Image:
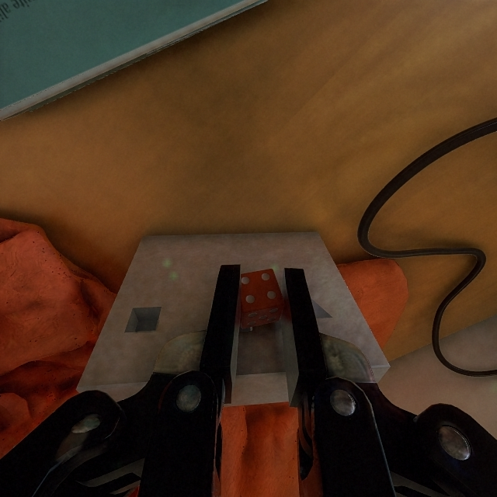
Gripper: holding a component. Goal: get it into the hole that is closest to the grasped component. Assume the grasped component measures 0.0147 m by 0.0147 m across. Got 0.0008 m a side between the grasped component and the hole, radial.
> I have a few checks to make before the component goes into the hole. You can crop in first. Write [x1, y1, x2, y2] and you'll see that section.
[210, 210, 390, 390]
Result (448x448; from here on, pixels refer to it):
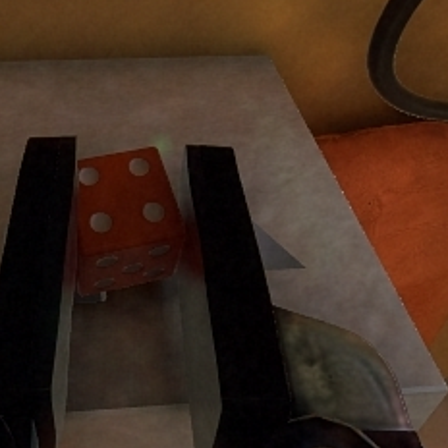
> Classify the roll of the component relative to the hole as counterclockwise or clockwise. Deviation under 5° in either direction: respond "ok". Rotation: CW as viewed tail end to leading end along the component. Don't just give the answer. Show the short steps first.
Across its leading end, its midline runs from (69, 252) to (160, 233)
Matched to the hole, that would run from (68, 245) to (162, 240)
So it's rolled about 9° counterclockwise
=> Counterclockwise
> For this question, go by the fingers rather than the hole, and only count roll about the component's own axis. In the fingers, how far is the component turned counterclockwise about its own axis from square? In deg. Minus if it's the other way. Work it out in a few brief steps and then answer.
Across its leading end, its midline runs from (69, 252) to (160, 233)
Square in the fingers, that would run from (68, 241) to (162, 245)
So it's rolled about 15° counterclockwise
=> 15
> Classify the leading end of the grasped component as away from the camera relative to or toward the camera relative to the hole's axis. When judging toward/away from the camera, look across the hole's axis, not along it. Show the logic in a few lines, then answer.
Leading end at (115, 243), hole at (52, 260)
Gap along the axis ≈ 6.5 mm
Pushed straight in, it lands at (113, 268)
Its miss has a component of 6.9 px toward the camera
Scale that way ≈ 5.12 px/mm
Offset = 6.9 / 5.12 = 1.3 mm
=> Toward
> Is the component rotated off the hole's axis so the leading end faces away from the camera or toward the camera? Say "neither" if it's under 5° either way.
Away
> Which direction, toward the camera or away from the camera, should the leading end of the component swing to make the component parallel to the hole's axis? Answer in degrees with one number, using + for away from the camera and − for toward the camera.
-13
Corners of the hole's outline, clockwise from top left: (4, 224), (98, 219), (107, 301), (0, 307)
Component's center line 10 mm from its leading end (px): (119, 212)
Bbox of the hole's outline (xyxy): [0, 219, 107, 307]
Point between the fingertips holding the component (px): (129, 188)
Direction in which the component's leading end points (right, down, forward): [-0.03, 0.63, 0.78]
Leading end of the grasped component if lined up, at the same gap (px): (52, 234)
